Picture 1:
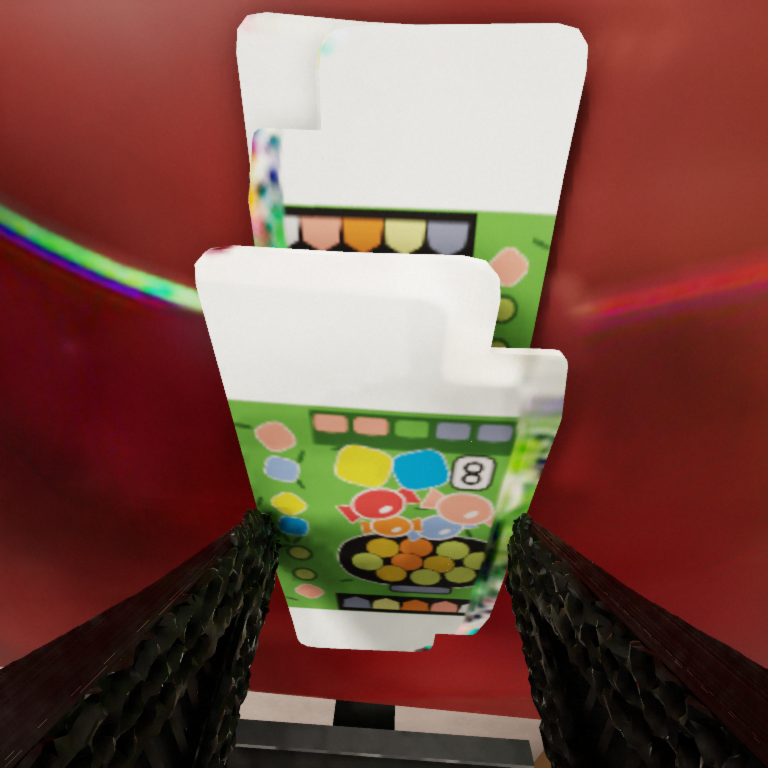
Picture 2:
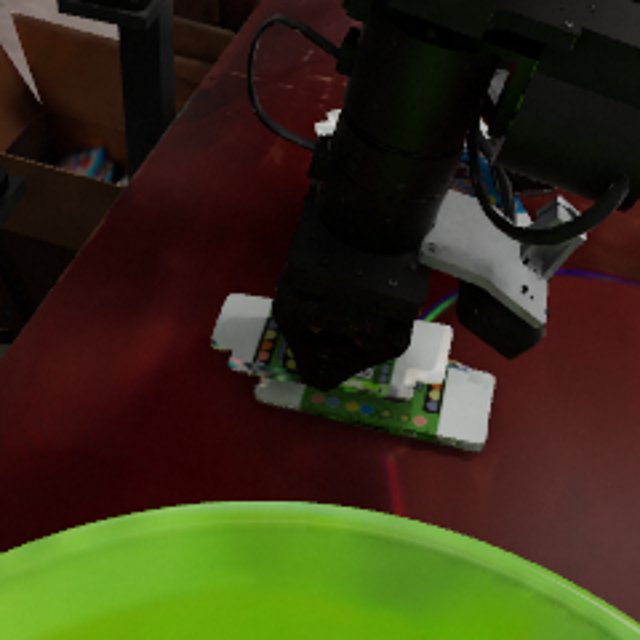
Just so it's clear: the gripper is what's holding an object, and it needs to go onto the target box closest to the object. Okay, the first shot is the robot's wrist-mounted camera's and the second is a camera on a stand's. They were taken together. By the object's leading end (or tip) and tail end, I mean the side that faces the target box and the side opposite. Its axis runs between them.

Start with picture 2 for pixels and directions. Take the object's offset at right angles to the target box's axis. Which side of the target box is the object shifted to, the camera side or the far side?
The far side, 1 mm.
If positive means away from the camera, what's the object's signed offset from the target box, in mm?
+1 mm
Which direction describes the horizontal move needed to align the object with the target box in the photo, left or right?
Right
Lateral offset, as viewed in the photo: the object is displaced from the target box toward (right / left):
Left
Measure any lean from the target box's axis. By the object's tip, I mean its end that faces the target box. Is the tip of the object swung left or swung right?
It's swung right.
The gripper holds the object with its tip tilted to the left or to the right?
The tip is tilted to the right.
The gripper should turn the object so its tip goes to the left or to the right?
So the tip goes to the left.
